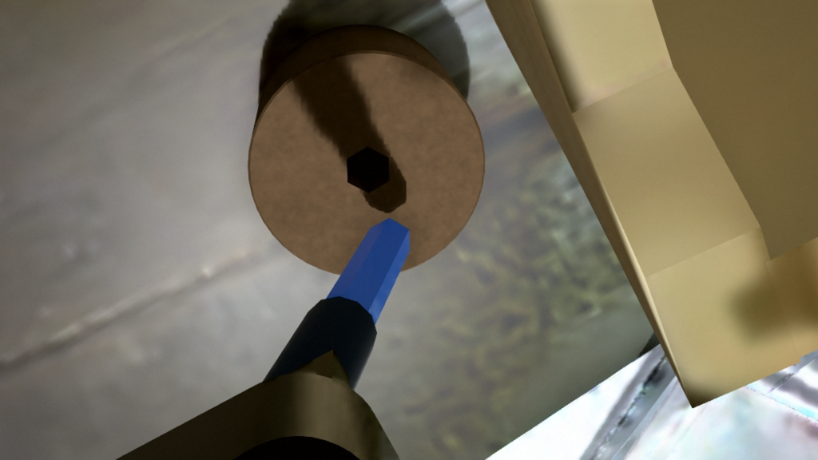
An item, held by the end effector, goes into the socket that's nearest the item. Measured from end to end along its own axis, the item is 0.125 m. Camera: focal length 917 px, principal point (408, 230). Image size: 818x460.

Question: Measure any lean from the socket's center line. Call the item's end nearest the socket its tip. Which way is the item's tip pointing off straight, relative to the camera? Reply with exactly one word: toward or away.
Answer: away
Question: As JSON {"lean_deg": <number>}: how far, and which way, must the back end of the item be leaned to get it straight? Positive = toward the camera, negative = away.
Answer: {"lean_deg": -5.3}
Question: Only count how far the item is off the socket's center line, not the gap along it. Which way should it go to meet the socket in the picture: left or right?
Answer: Left
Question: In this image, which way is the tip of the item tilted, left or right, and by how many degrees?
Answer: Right, 14.0 degrees
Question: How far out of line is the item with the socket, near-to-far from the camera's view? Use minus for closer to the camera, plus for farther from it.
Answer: +11.0 mm
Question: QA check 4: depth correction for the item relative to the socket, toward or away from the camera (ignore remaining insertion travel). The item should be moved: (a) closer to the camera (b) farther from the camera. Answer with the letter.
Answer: a
